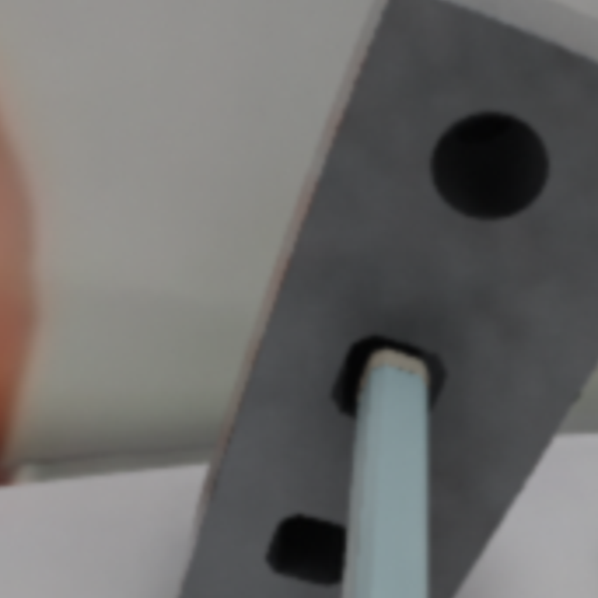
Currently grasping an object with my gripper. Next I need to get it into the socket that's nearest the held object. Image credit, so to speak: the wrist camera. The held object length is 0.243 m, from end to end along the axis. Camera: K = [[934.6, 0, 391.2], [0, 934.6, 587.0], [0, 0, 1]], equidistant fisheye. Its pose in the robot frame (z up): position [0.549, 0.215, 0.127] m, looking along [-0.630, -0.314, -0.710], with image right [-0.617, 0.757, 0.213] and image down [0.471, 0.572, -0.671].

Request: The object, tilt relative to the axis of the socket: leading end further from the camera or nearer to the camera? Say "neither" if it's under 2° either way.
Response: Further
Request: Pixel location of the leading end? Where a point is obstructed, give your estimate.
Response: (393, 373)
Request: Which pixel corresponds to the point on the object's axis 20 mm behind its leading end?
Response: (389, 476)
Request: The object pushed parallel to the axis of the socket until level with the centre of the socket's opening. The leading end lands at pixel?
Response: (394, 352)
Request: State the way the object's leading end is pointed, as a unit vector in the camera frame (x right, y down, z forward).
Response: [0.02, -0.69, 0.72]
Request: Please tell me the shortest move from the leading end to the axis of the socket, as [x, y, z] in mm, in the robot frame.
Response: [-0.2, 0.3, -4.8]
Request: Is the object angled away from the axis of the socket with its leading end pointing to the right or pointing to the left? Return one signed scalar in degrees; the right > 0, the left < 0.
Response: +1
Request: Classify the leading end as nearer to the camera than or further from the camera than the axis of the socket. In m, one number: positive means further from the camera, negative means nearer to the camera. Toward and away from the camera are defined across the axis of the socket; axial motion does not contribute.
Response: -0.0048
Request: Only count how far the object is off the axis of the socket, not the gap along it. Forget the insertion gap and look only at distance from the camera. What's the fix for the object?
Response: Move it away from the camera.
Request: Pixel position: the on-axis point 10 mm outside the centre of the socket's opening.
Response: (387, 433)
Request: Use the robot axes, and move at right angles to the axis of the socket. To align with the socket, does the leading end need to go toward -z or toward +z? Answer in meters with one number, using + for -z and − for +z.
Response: +0.0048
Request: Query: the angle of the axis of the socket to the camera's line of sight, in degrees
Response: 34
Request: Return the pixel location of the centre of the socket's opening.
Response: (388, 384)
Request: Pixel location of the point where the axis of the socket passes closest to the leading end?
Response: (388, 407)
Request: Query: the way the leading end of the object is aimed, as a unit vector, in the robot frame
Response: [-0.80, -0.60, -0.04]
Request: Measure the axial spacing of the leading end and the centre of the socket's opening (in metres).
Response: 0.0048
